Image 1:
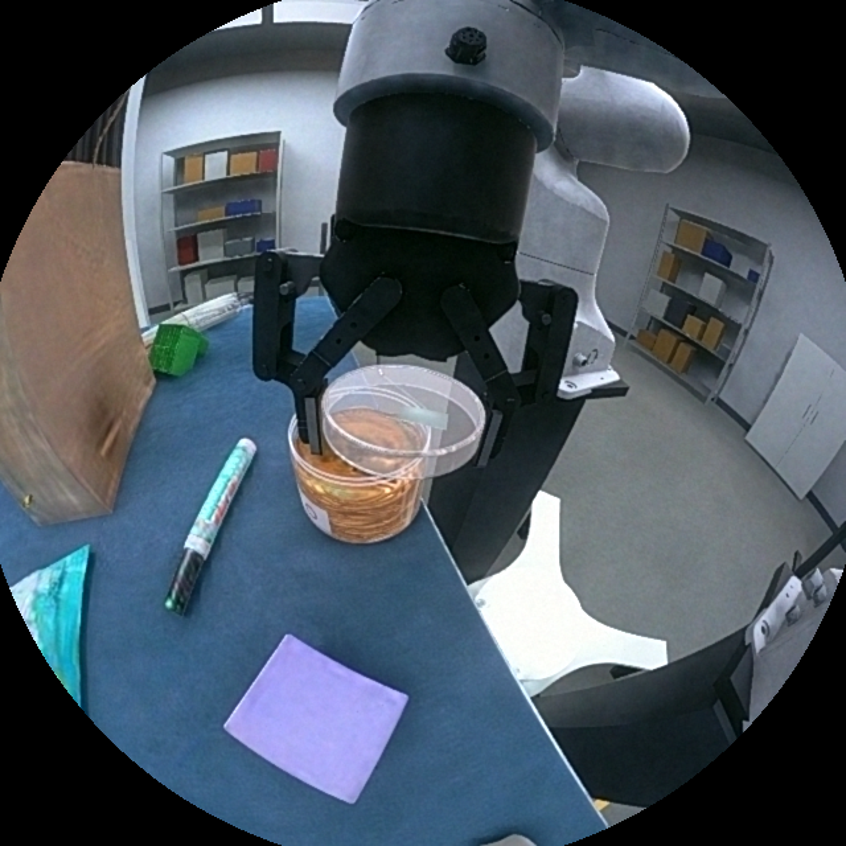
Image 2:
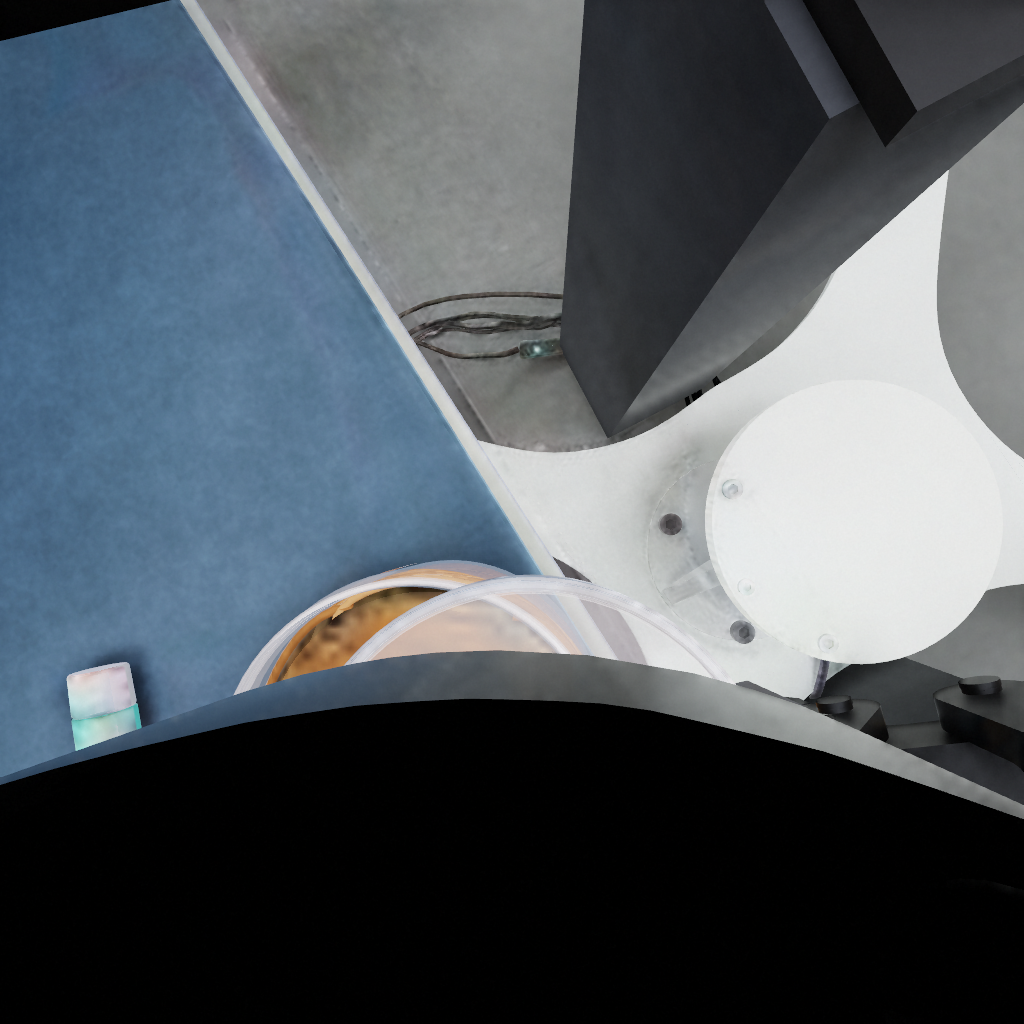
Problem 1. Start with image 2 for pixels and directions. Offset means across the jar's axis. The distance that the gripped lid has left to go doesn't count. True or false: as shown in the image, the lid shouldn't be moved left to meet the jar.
False
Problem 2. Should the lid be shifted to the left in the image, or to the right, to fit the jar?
It should be shifted to the left.
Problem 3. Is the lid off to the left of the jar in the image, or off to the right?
It's off to the right.
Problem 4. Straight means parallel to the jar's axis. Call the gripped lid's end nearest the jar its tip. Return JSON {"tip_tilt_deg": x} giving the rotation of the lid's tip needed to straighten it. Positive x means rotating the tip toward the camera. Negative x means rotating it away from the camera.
{"tip_tilt_deg": 3}
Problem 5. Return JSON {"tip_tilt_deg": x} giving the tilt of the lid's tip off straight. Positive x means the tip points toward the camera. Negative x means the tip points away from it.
{"tip_tilt_deg": -3}
